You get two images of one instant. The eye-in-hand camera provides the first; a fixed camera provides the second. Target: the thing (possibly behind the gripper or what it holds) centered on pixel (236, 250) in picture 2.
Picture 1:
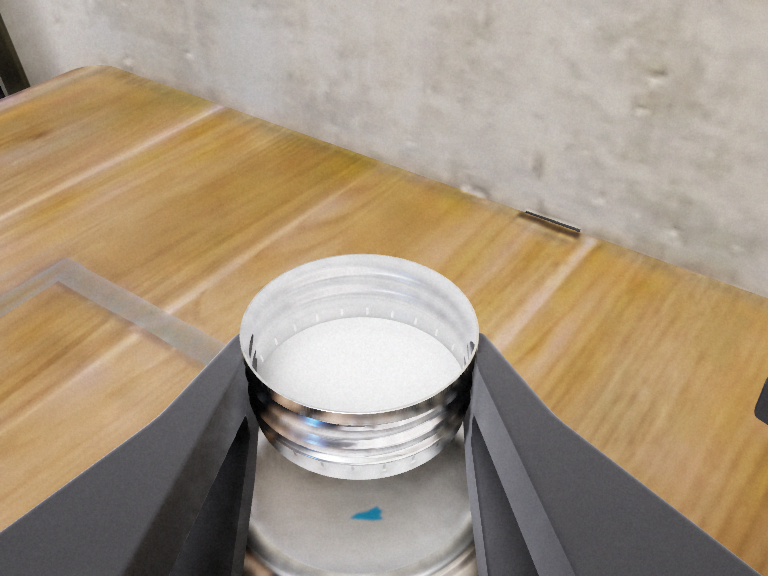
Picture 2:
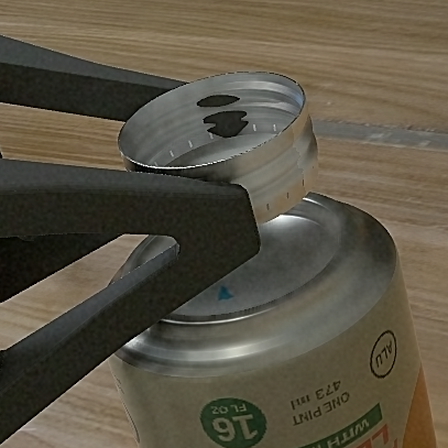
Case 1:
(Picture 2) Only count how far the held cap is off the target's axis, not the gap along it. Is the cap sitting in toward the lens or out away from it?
in
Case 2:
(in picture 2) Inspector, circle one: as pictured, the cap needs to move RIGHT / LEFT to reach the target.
Left
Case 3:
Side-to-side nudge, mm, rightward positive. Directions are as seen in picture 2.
-2.6 mm
